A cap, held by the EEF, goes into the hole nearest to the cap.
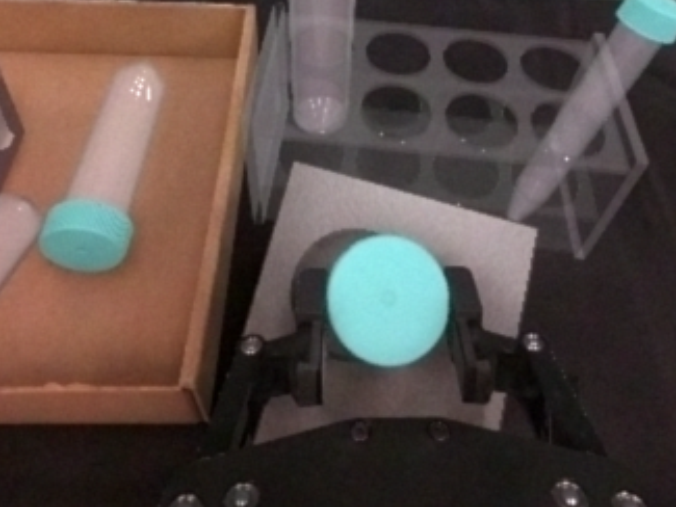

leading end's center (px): (385, 296)
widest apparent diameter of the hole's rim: 135 px
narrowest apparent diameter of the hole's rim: 126 px
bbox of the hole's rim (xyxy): [290, 228, 417, 362]
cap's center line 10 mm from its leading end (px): (387, 298)
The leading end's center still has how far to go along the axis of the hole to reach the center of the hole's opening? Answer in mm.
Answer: Hard to tell from nearly end-on: probably 1 to 22 mm. A side view would help.
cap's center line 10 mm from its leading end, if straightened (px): (388, 302)
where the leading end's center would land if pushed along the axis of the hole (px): (382, 290)
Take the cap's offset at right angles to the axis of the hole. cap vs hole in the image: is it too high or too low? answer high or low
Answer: high
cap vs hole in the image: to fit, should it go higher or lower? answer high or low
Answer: low
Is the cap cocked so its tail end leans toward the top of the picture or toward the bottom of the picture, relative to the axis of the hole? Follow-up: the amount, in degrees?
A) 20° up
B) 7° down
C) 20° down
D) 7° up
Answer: D
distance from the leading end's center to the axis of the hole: 9.1 mm
